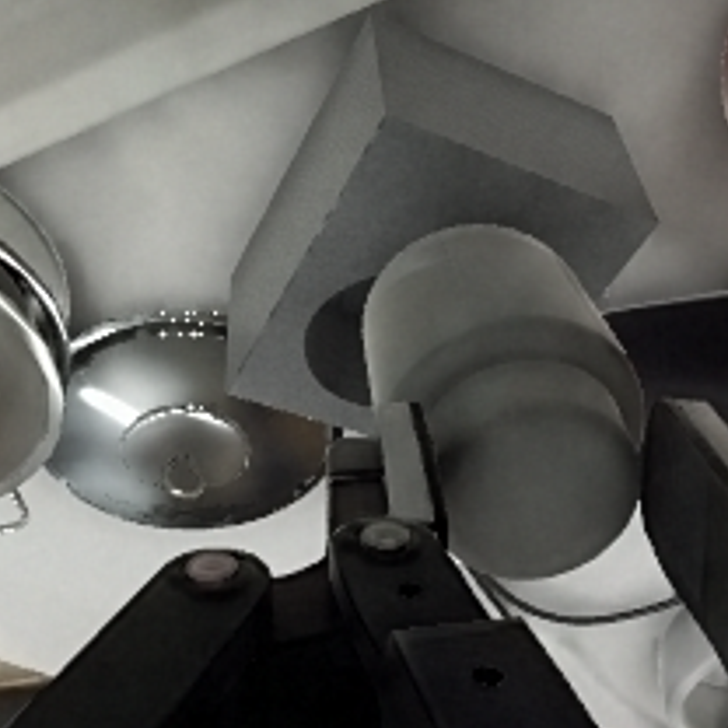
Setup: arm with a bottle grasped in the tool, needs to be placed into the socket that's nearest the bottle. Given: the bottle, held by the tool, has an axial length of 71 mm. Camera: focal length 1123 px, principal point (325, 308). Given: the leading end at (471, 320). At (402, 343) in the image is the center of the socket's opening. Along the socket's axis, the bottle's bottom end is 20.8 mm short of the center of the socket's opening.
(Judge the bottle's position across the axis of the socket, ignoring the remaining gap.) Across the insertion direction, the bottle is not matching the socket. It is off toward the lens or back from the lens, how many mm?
Toward the lens, 22.5 mm.
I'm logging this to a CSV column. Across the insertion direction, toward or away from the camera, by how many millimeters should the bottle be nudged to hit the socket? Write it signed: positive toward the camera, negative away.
-22.5
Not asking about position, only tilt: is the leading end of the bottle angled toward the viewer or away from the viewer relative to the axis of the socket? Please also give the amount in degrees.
away, 21°
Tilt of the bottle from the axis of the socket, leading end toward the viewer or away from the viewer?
away
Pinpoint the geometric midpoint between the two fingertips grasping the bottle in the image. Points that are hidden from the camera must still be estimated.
(529, 461)
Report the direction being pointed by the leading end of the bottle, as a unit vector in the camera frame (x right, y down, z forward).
[-0.01, -0.33, 0.94]
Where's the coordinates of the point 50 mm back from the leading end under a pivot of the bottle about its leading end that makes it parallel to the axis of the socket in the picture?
(511, 515)
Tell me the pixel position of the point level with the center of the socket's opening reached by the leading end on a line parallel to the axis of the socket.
(458, 257)
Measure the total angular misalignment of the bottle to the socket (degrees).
21°
